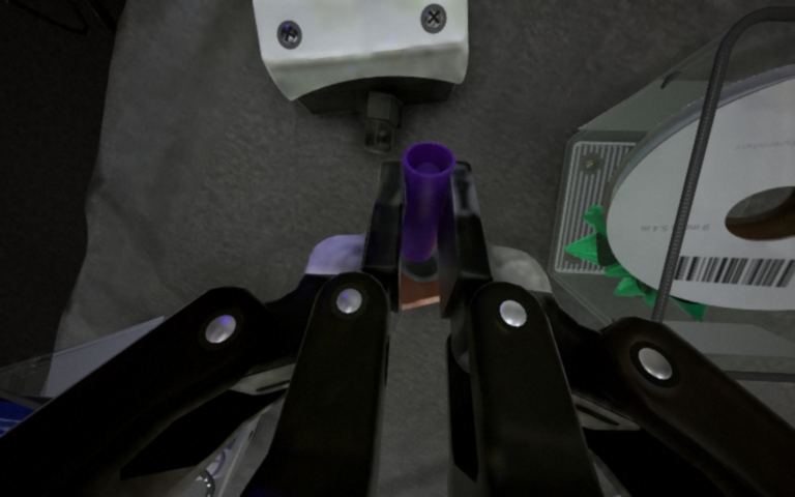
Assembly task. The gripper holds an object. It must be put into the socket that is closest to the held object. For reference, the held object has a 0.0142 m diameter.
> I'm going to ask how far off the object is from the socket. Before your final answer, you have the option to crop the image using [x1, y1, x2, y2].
[330, 110, 500, 280]
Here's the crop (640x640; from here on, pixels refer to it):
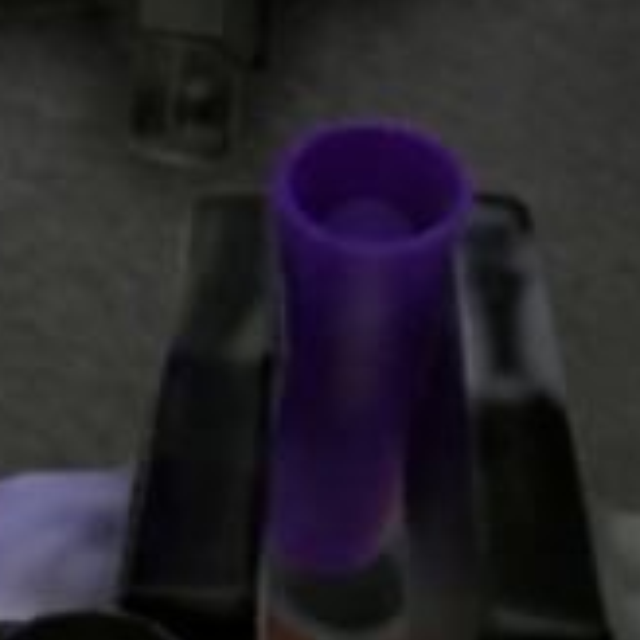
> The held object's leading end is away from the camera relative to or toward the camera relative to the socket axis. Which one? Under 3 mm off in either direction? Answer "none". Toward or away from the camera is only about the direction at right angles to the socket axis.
none
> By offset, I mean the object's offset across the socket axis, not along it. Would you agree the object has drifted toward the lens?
No
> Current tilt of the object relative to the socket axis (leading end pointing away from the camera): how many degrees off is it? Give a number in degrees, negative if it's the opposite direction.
-11
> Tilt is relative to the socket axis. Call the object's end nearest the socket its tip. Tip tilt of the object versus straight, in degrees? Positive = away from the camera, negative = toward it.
-11°
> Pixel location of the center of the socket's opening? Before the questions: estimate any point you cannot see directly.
[349, 554]
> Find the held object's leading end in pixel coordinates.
[327, 519]
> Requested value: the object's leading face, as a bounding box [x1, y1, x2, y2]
[263, 466, 391, 576]
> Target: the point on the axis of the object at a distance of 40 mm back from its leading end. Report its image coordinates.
[366, 235]
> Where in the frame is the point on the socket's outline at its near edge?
[331, 628]
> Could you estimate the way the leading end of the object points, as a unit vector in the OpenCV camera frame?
[0.00, 0.51, 0.86]
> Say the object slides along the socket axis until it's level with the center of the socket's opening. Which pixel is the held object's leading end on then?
[324, 531]
